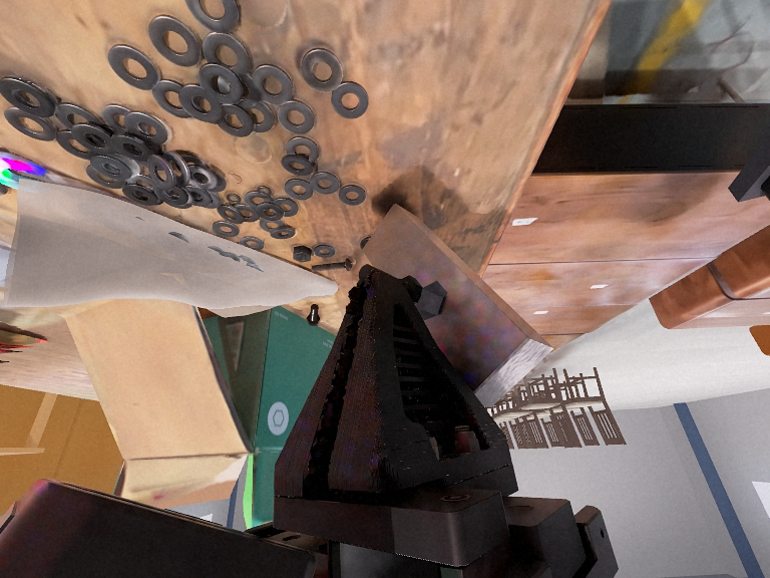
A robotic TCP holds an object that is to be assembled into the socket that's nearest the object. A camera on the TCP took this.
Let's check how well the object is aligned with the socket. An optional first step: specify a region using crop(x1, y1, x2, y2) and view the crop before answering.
crop(330, 230, 490, 390)
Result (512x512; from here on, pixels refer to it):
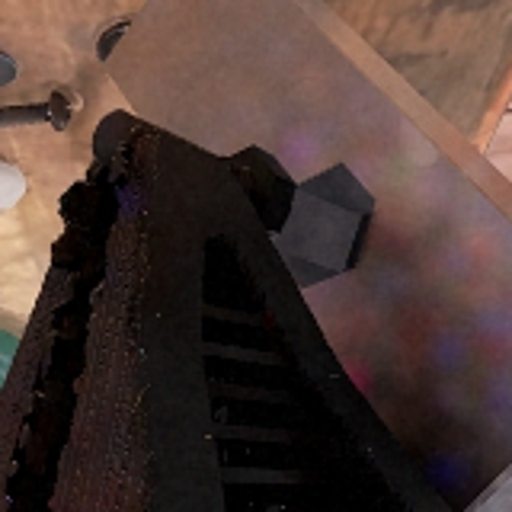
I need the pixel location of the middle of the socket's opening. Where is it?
[322, 225]
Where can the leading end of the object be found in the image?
[261, 204]
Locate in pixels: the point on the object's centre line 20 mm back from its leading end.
[163, 160]
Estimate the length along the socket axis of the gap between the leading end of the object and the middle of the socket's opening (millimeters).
11.7
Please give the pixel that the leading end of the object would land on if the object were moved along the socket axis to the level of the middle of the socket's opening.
[312, 224]
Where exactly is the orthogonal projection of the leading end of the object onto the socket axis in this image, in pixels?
[271, 205]
